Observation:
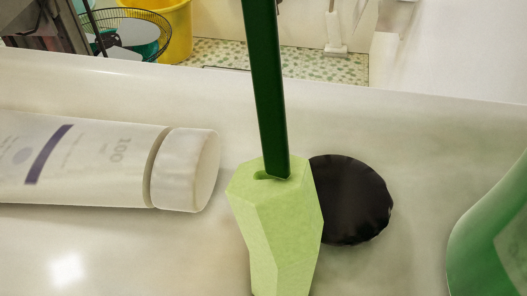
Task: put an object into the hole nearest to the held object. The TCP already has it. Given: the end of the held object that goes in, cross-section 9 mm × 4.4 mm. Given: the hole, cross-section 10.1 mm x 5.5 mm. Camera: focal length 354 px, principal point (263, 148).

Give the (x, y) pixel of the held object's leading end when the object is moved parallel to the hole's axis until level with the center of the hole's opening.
(279, 177)
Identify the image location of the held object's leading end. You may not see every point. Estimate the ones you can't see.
(278, 175)
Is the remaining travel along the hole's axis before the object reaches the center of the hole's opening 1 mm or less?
Yes
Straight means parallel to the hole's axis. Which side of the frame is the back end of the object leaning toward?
Right
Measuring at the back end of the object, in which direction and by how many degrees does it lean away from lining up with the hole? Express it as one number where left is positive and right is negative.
-8°
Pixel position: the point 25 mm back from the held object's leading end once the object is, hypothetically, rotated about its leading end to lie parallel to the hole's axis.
(258, 109)
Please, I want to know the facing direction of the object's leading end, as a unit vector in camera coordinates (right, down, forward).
[0.11, 0.83, 0.55]
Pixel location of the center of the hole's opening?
(266, 174)
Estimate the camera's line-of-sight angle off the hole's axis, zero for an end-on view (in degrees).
57
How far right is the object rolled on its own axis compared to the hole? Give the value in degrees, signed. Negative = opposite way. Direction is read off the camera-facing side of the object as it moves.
-17
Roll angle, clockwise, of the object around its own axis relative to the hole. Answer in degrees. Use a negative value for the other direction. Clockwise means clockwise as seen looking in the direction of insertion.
17
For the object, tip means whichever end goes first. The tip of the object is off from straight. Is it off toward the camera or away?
away
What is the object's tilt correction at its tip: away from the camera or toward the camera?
The tip needs 5° toward the camera.
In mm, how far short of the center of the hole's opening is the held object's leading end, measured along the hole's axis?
1 mm
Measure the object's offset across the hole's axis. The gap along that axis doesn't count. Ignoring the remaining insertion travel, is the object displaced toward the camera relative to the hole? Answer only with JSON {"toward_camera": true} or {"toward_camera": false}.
{"toward_camera": true}
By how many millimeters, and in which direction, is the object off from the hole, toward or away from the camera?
4 mm toward the camera
